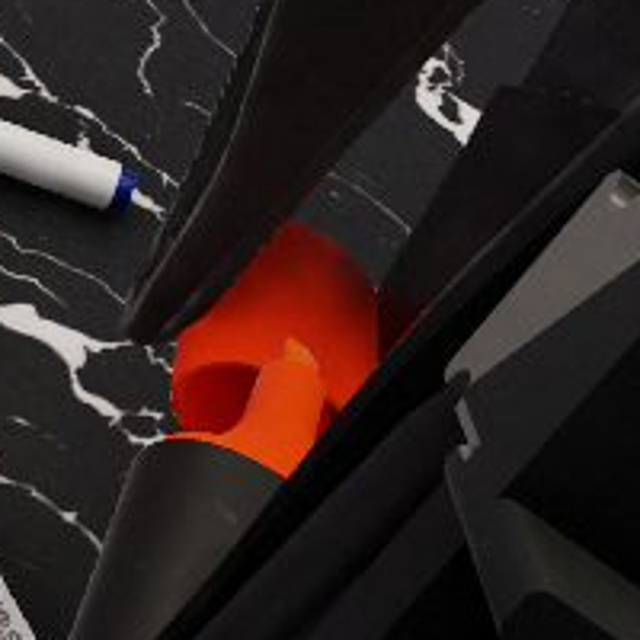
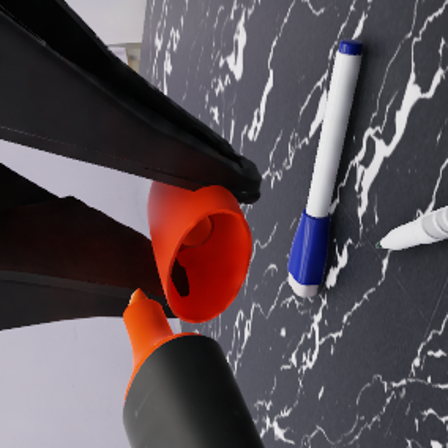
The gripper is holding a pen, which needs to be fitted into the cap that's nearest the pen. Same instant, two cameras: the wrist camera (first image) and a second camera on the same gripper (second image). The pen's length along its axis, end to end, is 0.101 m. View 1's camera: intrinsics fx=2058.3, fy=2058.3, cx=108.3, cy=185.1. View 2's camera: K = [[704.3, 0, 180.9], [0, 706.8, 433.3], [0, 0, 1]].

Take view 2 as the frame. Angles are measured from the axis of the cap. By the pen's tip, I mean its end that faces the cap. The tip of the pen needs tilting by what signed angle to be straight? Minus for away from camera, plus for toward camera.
-8°

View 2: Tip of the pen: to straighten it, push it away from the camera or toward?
Away

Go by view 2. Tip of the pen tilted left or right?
Left

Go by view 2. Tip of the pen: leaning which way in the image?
Left

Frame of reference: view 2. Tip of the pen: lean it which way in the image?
Right

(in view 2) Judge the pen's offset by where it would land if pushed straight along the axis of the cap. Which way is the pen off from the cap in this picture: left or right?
left

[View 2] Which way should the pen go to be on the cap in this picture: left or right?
right

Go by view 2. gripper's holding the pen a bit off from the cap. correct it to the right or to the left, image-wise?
to the right
